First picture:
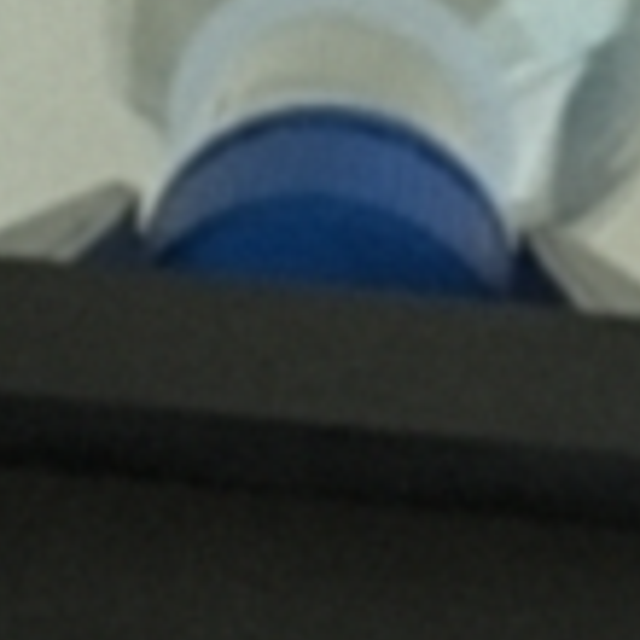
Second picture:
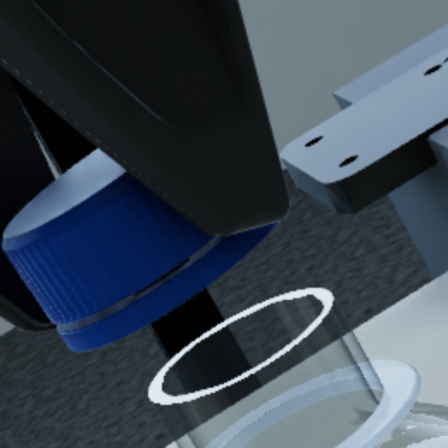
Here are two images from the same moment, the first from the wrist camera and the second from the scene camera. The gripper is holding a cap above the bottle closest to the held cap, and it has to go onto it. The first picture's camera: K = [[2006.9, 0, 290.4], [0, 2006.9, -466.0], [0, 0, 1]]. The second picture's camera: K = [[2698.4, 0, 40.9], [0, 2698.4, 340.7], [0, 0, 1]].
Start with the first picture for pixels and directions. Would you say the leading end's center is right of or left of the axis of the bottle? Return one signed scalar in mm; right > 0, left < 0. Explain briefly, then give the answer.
Leading end at [328, 281], bottle at [315, 206]
Gap along the axis ≈ 10.2 mm
Pushed straight on, it lands at [349, 216]
Its miss has a component of 35.0 px right
Scale that way ≈ 12.02 px/mm
Offset = 35.0 / 12.02 = 2.9 mm
Answer: 2.9
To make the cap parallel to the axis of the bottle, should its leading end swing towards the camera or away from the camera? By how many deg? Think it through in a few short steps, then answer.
Leading end at [328, 281]
10 mm back along its center line: [318, 352]
If it were straight, that would be at [305, 352]
The difference has a component of 4.3 px towards the camera
At about 12.03 px/mm, that's 4.3 / 12.03 = 0.4 mm
Its back end leans asin(0.4 / 10) = 2° that way, so its leading end points away from the camera
Answer: towards, 2 degrees
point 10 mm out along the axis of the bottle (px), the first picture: [293, 268]
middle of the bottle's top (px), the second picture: [240, 345]
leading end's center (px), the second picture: [179, 273]
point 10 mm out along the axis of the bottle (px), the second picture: [197, 271]
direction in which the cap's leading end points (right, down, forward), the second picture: [0.57, 0.80, 0.19]
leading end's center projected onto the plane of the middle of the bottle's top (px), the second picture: [222, 348]
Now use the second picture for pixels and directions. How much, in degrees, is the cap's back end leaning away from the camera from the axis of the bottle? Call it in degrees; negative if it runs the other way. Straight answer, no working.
3
